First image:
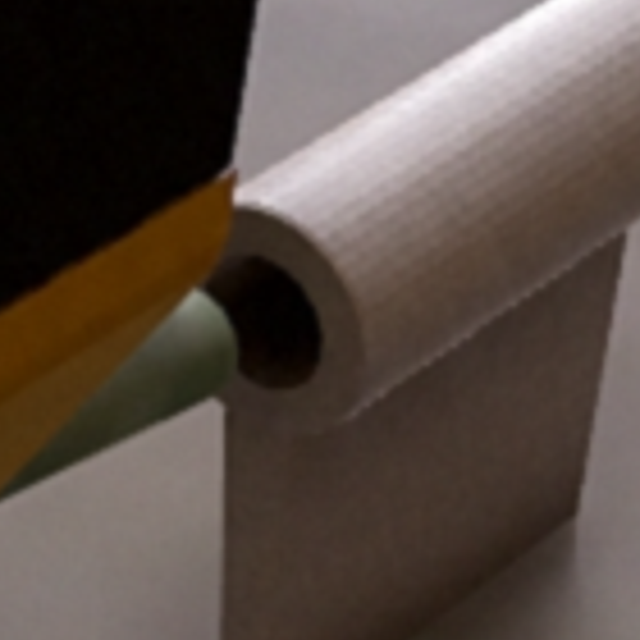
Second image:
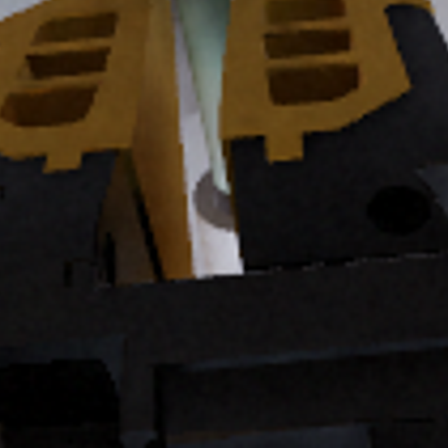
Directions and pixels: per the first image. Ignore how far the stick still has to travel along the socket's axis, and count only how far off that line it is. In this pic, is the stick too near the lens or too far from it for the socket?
Too near

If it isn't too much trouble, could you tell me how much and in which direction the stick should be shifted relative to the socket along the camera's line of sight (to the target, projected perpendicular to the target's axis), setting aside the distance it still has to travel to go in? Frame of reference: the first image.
1 mm away from the camera

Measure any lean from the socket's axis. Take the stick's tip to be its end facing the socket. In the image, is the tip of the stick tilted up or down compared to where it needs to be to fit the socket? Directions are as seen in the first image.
down

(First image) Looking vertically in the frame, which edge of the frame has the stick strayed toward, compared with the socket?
The top edge

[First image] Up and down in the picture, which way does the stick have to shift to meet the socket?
Down
